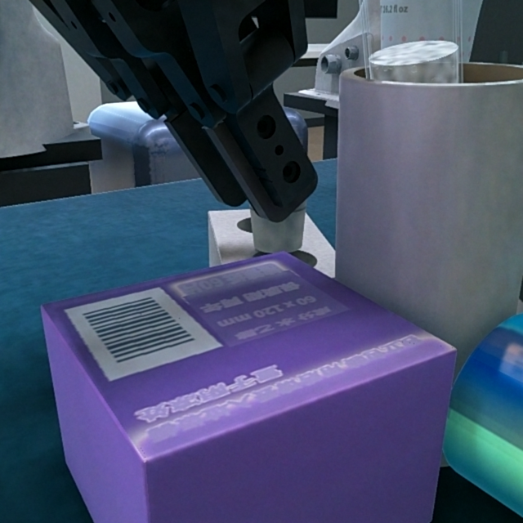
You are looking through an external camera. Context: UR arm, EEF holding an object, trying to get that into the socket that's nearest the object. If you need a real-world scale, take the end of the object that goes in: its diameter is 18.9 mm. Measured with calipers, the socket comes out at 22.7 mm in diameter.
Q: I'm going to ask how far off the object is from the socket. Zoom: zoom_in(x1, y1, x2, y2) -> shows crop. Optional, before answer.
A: zoom_in(240, 190, 360, 310)
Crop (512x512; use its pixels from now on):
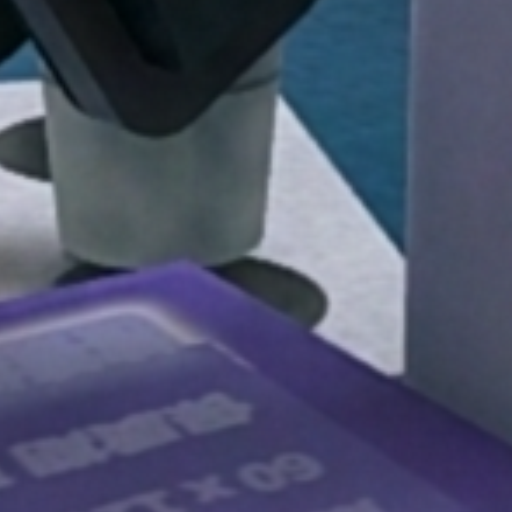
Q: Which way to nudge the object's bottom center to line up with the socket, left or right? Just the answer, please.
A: Right
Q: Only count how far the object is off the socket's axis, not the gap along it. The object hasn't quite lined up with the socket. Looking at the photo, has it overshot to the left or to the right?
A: It has overshot to the left.
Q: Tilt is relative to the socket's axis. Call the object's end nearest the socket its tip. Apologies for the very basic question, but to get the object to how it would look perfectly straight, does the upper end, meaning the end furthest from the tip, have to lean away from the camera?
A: No
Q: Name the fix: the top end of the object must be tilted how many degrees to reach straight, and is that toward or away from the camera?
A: 3 degrees toward the camera
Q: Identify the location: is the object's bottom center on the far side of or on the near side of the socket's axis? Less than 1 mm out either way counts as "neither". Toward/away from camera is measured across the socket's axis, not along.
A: Far side
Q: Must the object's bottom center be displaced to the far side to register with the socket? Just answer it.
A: No
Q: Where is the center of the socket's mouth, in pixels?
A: (185, 299)
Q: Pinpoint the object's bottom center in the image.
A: (161, 240)
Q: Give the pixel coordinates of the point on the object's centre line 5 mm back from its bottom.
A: (160, 180)
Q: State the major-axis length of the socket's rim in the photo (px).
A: 287
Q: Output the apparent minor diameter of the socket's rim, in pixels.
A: 107
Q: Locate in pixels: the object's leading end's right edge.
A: (265, 239)
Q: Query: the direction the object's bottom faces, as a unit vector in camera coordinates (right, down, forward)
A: [0.02, 0.95, 0.32]
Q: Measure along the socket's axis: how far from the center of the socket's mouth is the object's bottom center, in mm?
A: 2.8 mm
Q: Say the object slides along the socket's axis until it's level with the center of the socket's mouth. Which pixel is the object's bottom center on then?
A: (160, 272)
